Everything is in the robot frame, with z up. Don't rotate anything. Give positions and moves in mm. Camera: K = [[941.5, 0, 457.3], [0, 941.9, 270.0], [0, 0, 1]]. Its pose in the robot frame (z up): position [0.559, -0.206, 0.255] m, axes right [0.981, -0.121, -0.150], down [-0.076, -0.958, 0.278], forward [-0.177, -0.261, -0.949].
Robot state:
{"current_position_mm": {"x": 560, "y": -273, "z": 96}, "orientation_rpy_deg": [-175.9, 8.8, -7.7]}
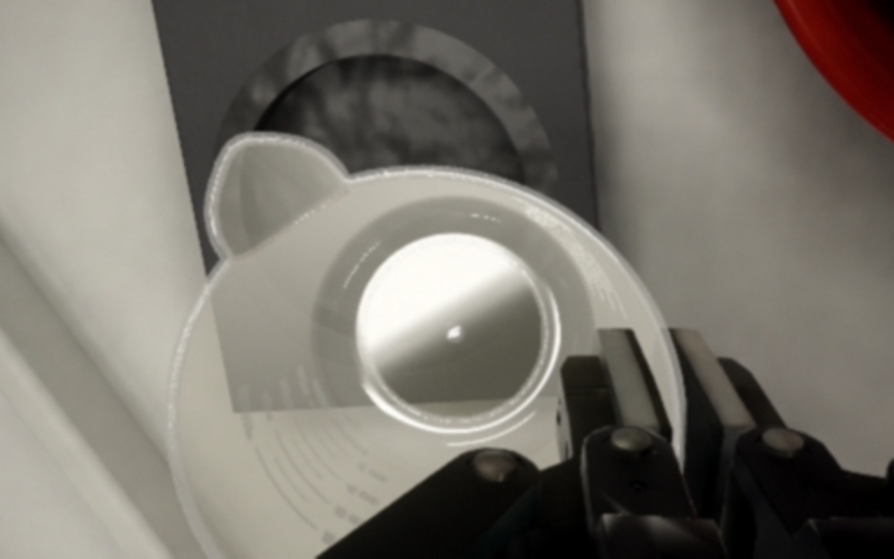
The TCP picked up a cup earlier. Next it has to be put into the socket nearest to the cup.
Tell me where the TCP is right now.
{"x": 560, "y": -273, "z": 96}
